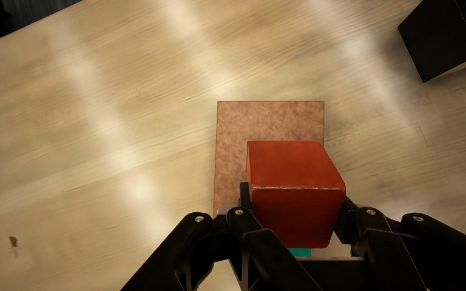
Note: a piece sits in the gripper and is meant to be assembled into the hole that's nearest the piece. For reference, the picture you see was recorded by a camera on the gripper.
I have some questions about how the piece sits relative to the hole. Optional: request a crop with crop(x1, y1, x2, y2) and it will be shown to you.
crop(210, 100, 370, 260)
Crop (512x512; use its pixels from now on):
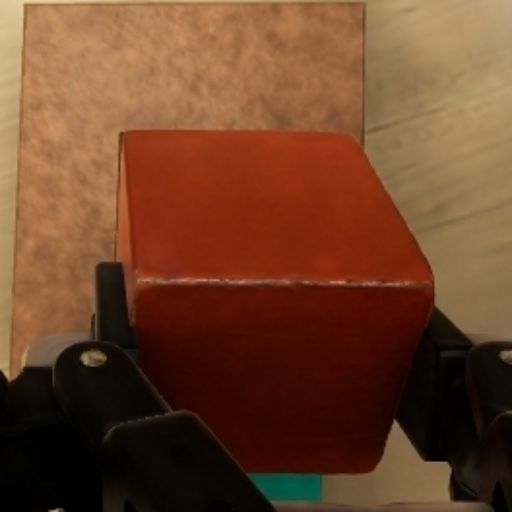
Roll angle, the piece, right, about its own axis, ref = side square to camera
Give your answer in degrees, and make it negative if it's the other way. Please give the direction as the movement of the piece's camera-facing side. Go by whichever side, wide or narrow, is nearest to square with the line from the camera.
18
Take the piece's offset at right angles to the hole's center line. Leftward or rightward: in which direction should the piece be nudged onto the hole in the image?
Leftward
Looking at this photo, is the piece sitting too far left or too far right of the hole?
It's sitting too far right.
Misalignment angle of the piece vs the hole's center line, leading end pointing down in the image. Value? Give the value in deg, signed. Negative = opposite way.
-36
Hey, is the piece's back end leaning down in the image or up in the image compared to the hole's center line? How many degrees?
36 degrees down
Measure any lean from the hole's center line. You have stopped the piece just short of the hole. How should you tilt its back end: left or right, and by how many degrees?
Left, 6°
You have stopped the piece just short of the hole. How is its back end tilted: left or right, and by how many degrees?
Right, 6°
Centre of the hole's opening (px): [204, 221]
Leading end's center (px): [224, 220]
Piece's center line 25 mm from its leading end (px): [243, 292]
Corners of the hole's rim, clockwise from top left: [118, 131], [297, 135], [294, 315], [113, 304]
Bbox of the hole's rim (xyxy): [113, 131, 297, 315]
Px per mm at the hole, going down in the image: 3.5
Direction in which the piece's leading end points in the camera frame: [0.01, -0.52, 0.85]
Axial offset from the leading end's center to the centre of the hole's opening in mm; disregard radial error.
Can't tell exactly when looking along the axis: probably 21 to 45 mm. A side view would help.
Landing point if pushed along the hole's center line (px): [217, 216]
